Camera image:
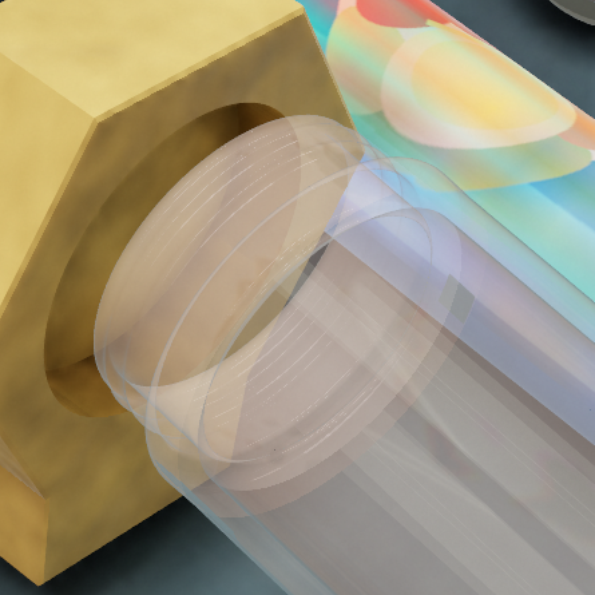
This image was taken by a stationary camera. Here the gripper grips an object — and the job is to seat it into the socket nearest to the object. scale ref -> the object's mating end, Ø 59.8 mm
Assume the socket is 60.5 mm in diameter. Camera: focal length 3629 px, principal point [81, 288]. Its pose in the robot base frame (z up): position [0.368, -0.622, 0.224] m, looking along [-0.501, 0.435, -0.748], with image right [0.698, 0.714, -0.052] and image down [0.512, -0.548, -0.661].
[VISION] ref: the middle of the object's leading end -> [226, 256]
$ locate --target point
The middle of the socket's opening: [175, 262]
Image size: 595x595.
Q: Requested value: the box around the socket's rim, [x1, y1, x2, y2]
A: [44, 103, 301, 417]
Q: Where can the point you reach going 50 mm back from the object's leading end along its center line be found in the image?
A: [429, 439]
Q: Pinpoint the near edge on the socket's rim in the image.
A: [99, 209]
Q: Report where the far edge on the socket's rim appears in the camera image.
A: [245, 311]
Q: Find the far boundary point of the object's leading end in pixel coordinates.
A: [292, 305]
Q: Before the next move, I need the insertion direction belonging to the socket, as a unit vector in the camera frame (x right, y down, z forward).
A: [-0.70, -0.51, 0.50]
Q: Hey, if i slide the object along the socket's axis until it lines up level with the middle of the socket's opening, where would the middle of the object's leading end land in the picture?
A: [207, 243]
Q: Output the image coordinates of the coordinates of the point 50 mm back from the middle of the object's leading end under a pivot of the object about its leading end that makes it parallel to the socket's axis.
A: [451, 415]
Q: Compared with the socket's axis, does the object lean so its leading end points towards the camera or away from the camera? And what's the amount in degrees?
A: away, 1 degree
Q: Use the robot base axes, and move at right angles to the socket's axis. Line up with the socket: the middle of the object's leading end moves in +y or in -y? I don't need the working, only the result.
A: -y
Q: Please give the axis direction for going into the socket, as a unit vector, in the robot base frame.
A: [-1.00, 0.00, 0.00]
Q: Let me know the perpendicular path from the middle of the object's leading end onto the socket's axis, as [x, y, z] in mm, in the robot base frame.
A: [0.0, -7.6, 1.6]
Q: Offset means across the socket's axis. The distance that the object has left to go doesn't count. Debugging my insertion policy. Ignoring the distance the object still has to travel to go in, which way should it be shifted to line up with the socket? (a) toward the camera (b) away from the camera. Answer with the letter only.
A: a
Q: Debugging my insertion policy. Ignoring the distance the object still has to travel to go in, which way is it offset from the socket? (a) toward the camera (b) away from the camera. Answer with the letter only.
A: b
